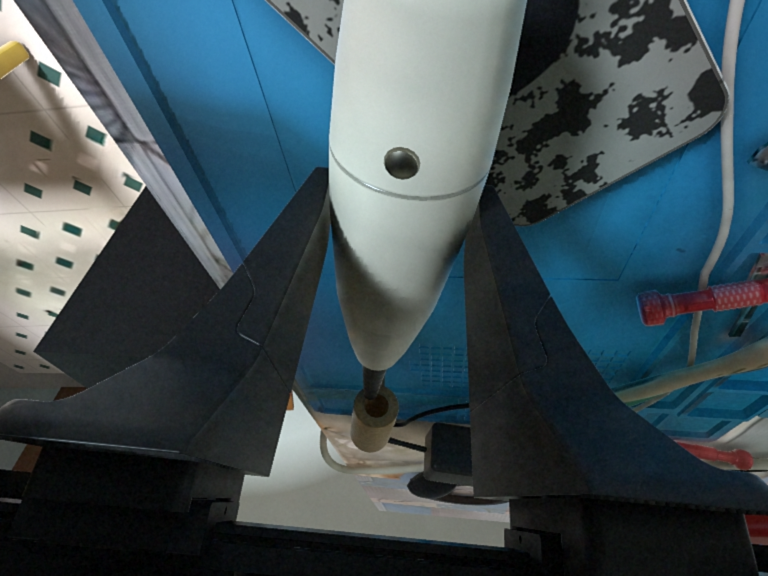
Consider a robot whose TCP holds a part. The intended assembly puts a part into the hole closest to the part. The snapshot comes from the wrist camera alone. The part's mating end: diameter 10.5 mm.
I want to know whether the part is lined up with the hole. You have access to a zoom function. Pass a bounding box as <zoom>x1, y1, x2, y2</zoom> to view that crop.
<zoom>320, 340, 420, 440</zoom>
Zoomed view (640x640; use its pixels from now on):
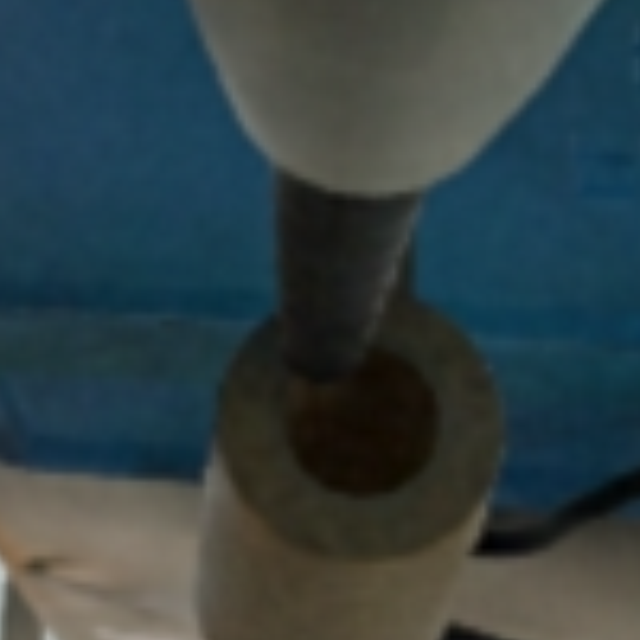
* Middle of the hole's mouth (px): (361, 419)
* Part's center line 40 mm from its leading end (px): (366, 74)
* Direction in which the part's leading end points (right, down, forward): [-0.09, 0.60, 0.79]
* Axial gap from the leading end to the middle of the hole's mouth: 3.8 mm
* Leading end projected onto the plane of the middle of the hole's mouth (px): (318, 363)
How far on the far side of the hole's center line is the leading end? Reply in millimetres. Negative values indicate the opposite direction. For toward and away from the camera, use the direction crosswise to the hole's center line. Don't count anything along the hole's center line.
3.4
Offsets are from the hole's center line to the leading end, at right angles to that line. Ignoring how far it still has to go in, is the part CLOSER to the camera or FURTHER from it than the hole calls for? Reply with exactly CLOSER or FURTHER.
FURTHER
